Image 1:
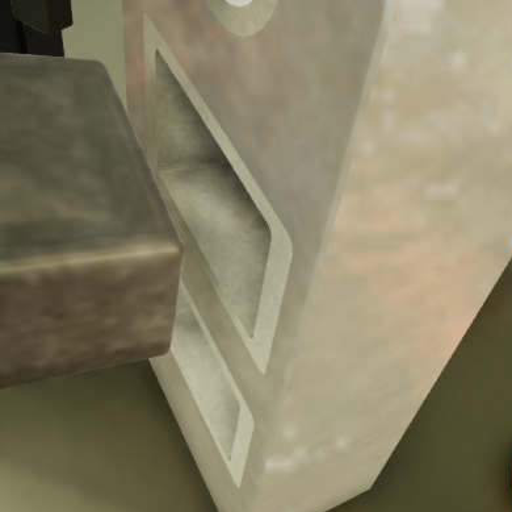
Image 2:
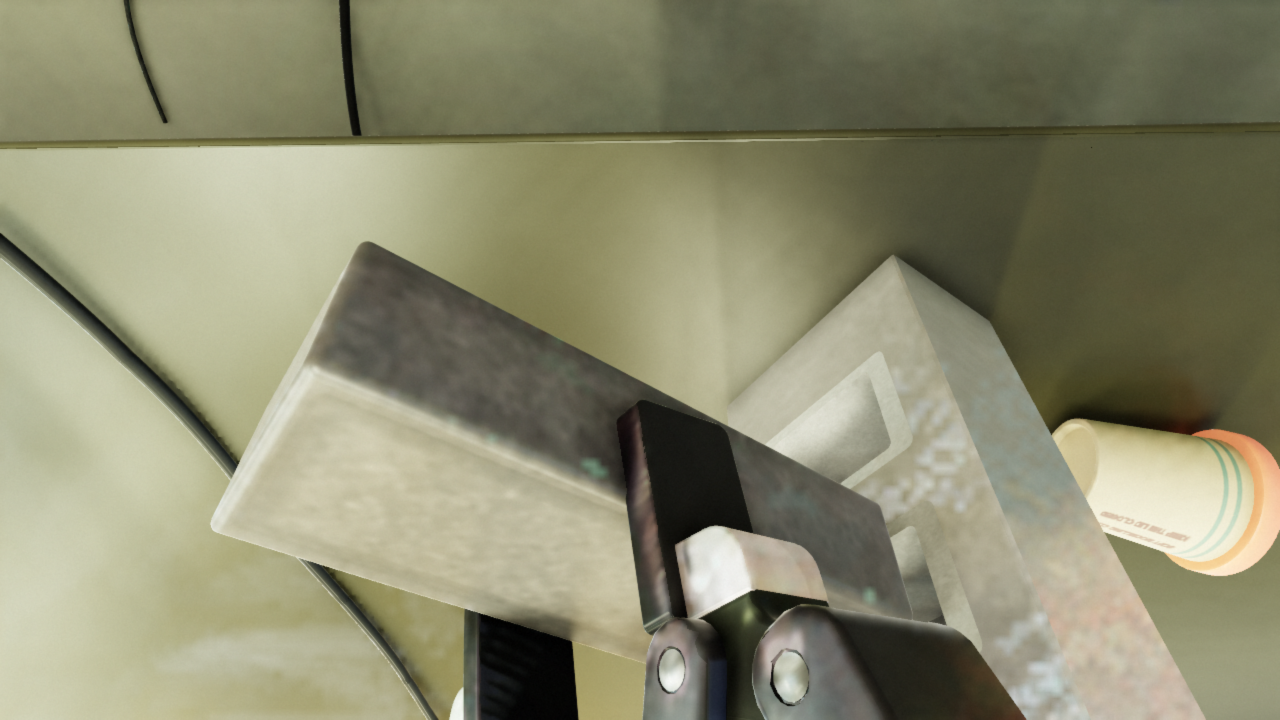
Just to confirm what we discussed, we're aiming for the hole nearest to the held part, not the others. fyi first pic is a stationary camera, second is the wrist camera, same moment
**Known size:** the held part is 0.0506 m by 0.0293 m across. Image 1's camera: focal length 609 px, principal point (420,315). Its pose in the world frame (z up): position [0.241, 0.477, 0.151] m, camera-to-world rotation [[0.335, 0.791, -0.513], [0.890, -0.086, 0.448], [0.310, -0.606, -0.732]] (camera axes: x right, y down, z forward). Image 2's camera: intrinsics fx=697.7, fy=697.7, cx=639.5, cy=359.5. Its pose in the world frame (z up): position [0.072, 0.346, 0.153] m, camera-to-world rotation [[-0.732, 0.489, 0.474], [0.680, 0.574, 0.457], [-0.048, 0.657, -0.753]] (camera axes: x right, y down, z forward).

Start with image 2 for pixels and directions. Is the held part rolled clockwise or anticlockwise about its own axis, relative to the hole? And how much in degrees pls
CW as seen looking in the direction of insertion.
1 degree clockwise
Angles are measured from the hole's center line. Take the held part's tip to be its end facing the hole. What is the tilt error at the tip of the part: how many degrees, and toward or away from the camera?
6° away from the camera
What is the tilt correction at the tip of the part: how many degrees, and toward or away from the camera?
6° toward the camera
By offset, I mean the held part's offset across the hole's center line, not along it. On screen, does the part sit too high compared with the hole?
Yes
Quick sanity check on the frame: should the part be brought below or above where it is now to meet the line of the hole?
Below
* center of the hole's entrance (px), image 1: (204,194)
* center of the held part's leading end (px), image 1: (139,206)
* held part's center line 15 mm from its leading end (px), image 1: (46,212)
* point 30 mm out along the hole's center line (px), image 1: (27,222)
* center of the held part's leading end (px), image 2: (814,602)
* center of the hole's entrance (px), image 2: (848,626)
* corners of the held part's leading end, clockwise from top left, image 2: (737,586), (882,501), (919,623), (750,698)
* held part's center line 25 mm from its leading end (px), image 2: (737,570)
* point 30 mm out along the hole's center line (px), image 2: (751,584)
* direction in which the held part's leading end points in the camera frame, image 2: [0.80, 0.43, 0.43]
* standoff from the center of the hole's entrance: 12 mm
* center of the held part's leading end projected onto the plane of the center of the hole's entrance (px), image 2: (850,618)
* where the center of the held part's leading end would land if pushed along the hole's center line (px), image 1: (201,196)
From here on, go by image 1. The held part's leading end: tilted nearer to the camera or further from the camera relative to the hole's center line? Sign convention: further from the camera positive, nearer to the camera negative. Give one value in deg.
1
